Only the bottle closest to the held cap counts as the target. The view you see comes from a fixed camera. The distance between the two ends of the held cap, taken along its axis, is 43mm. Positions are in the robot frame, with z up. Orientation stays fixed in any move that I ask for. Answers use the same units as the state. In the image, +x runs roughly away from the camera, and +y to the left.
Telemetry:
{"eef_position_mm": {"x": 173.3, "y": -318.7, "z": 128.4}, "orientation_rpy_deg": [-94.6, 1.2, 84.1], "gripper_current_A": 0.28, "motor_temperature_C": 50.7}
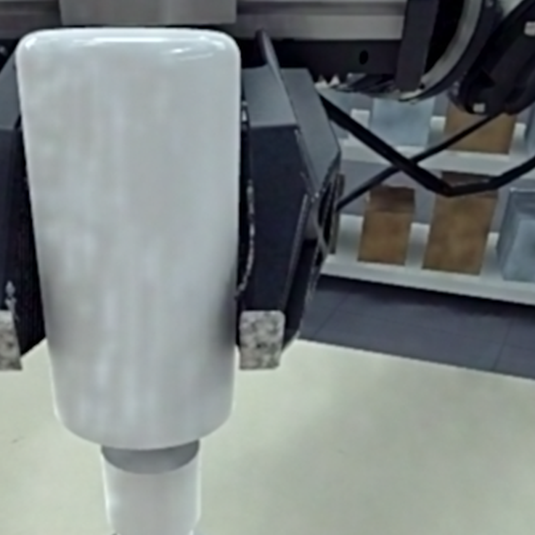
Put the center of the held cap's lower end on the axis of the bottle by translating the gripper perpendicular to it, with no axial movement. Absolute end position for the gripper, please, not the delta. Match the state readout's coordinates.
{"x": 176.3, "y": -319.2, "z": 128.4}
